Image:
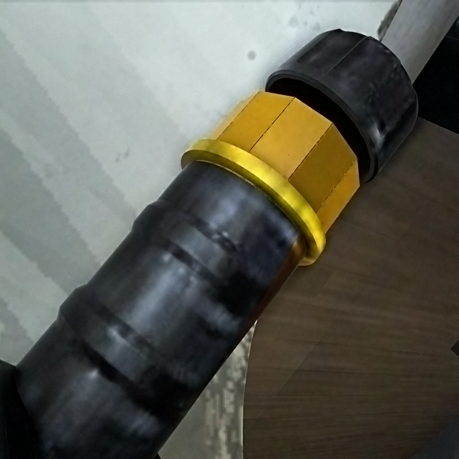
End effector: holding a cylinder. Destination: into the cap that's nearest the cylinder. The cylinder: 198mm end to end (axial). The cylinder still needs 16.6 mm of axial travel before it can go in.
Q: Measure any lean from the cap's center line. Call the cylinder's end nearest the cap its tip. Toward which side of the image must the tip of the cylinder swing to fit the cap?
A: Right

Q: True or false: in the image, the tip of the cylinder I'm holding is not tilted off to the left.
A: False

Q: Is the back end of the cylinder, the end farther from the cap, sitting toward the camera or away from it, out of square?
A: Toward the camera

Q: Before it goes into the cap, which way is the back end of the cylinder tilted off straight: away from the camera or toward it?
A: The back end is tilted 11° toward the camera.

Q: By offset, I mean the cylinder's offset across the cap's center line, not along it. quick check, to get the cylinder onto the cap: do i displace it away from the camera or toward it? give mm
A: away from the camera, 15 mm

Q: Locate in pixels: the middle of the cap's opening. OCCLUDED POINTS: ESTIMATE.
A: (315, 133)

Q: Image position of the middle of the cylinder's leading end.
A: (293, 153)

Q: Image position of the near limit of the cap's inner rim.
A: (341, 108)

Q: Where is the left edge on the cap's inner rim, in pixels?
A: (269, 86)

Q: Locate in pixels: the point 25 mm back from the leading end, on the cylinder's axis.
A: (247, 210)

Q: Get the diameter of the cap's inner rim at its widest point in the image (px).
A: 131 px

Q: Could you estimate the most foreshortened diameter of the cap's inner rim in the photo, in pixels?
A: 60 px

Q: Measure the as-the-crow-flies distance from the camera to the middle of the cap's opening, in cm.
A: 14.1 cm

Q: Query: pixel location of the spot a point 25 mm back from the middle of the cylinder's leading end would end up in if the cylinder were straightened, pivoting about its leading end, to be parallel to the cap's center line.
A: (239, 208)

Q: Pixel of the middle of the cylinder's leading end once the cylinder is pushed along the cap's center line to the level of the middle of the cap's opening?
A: (329, 117)
